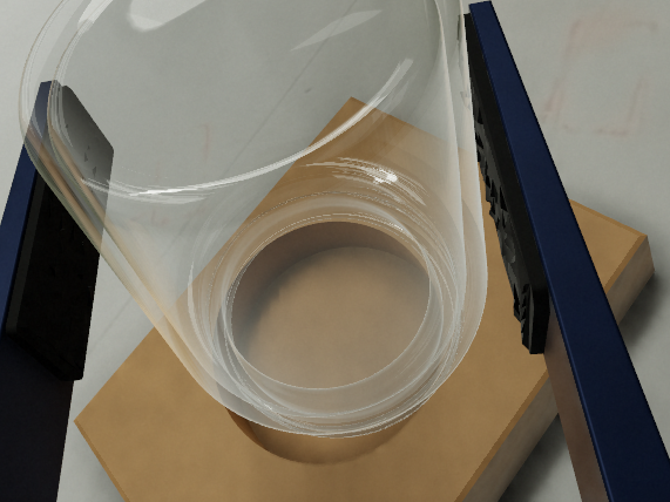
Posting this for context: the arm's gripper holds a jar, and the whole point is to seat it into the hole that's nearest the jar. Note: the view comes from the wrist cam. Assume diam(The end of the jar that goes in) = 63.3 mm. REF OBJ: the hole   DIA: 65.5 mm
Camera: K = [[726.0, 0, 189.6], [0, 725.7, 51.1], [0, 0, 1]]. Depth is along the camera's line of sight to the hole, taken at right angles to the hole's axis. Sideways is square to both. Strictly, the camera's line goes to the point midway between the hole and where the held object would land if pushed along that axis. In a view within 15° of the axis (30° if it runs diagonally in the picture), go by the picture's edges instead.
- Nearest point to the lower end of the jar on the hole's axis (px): (301, 310)
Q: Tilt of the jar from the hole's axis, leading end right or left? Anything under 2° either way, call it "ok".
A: Left
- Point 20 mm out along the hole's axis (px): (289, 298)
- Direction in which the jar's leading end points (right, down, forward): [0.31, 0.70, 0.64]
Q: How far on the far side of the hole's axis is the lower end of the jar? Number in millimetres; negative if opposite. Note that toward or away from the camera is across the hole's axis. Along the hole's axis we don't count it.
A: -6.6
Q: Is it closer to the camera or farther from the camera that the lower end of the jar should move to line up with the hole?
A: Farther
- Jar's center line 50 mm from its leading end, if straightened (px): (248, 213)
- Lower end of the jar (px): (333, 311)
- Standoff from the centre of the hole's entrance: 12.4 mm
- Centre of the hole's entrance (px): (319, 329)
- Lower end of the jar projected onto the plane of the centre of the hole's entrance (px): (350, 331)
